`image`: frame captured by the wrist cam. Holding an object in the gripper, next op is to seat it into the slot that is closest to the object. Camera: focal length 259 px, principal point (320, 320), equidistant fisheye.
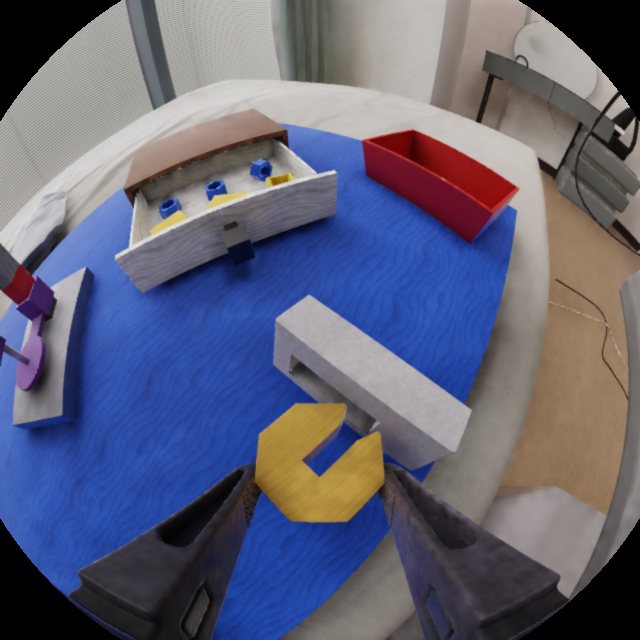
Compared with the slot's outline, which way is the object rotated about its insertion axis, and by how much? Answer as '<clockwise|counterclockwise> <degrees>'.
counterclockwise 8
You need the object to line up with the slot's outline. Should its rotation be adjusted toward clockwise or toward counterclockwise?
It should be adjusted toward clockwise.
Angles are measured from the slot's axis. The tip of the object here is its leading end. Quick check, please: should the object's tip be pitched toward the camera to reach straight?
No
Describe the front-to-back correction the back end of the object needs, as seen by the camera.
Leaning toward the camera
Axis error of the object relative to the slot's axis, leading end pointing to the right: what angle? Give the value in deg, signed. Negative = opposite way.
6
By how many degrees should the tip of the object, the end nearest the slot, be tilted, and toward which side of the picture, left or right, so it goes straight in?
6° to the left
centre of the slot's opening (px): (330, 396)
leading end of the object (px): (360, 424)
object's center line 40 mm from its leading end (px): (283, 495)
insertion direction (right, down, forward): [0.62, -0.51, 0.60]
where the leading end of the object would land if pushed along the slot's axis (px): (364, 418)
